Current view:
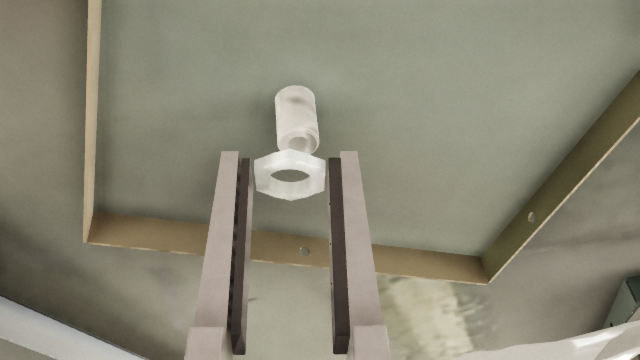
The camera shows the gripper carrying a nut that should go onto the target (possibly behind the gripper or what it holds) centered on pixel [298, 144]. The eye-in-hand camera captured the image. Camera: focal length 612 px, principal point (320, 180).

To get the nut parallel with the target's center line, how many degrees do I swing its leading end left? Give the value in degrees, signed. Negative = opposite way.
4
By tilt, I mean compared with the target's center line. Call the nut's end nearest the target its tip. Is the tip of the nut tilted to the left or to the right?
The tip is tilted to the right.
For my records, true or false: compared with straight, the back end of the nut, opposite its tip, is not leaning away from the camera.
False
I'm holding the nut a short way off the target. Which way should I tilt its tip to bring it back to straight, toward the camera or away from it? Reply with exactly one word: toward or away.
away
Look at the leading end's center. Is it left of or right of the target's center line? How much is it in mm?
left, 2.6 mm
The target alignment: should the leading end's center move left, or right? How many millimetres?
right, 2.6 mm
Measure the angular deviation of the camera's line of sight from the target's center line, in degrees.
45 degrees
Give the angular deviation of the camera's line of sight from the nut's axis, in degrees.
56 degrees
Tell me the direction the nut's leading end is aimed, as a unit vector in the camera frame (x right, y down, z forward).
[-0.01, -0.84, 0.54]
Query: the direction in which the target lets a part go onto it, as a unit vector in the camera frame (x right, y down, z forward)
[-0.08, -0.74, 0.67]
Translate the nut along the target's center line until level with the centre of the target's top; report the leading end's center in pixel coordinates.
(288, 144)
